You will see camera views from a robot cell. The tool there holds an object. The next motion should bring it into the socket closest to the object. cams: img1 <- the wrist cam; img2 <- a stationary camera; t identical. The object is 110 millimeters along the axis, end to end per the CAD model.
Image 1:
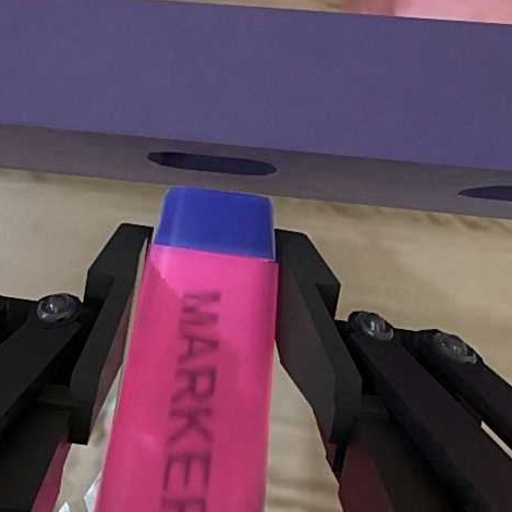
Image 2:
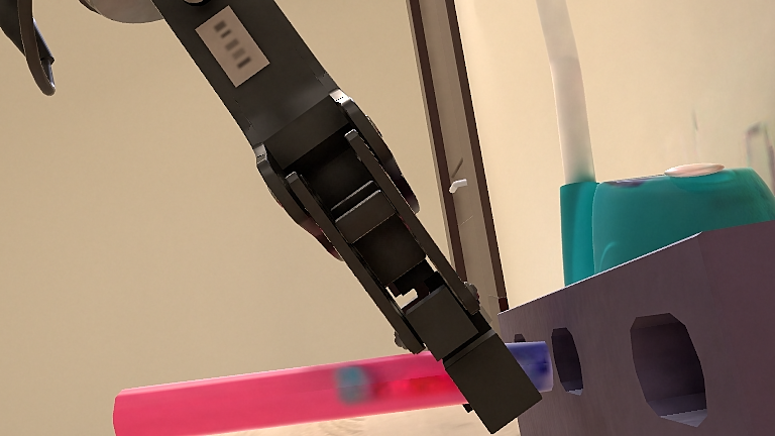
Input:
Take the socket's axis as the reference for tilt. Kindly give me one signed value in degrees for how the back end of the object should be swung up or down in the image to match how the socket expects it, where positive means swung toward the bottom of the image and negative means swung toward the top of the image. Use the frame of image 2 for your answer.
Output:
+4°
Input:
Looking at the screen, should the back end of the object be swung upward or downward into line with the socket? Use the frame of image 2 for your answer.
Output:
downward
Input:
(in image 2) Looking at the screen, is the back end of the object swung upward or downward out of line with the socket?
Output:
upward
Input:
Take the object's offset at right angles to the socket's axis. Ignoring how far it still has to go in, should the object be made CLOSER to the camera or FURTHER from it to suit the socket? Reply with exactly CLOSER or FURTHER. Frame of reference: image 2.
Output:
FURTHER
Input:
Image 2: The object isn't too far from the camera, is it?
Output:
No, it isn't.
